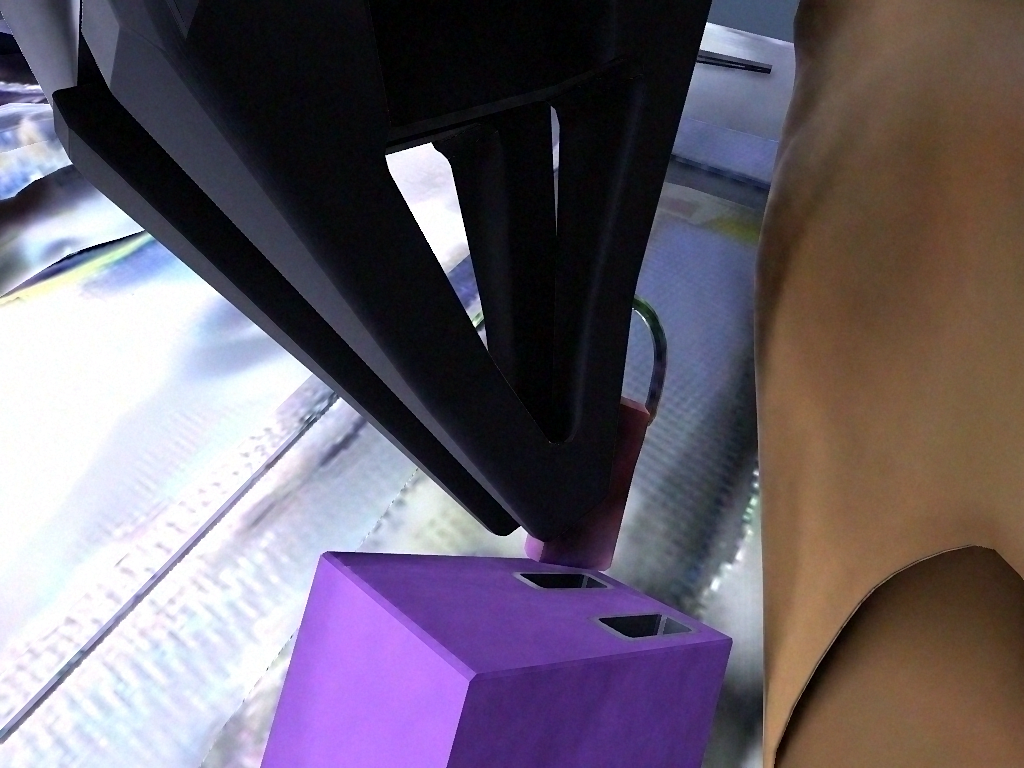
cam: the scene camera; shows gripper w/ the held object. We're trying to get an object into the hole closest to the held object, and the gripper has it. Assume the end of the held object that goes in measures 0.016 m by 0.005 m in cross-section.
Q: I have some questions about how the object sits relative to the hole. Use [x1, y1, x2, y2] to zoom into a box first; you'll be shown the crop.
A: [360, 220, 810, 670]
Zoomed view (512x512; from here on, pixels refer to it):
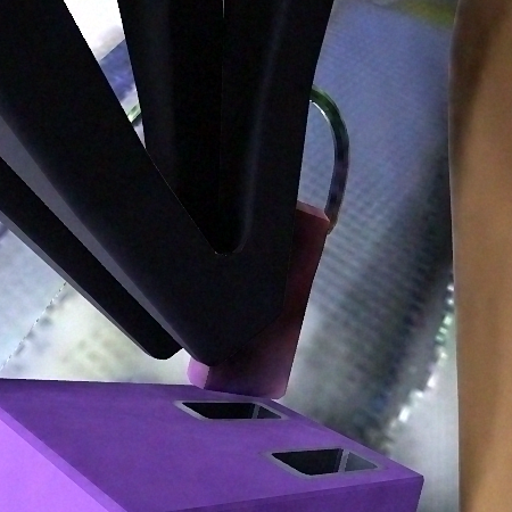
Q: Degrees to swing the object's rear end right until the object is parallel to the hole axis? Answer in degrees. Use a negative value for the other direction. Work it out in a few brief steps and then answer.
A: Leading end at (235,391)
30 mm back along its center line: (285,190)
If it were straight, that would be at (289,190)
The difference has a component of 3.1 px left
At about 6.9 px/mm, that's 3.1 / 6.9 = 0.4 mm
Its rear end leans asin(0.4 / 30) = 1° that way, so its leading end points right
Final answer: 1
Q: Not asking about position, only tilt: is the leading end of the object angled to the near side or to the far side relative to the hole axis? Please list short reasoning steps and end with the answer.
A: If it were straight, the object would be seen about 78° from end-on
It's seen about 81° from end-on
Its rear end leans 81 - 78 = 3° to the far side, so its leading end points to the near side
Final answer: near side
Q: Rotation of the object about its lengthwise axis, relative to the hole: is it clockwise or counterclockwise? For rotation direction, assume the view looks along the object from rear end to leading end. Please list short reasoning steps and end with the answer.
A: Across its leading end, its midline runs from (192,385) to (274,396)
Matched to the hole, that would run from (198,387) to (268,394)
So it's rolled about 8° clockwise
Final answer: clockwise
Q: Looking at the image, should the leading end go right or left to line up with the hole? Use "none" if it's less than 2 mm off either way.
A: none
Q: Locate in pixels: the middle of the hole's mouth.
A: (233,410)
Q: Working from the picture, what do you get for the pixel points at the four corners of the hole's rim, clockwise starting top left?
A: (179,402), (255,403), (284,418), (208,419)
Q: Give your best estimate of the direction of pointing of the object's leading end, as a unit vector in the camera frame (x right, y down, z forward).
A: [-0.26, 0.96, -0.10]
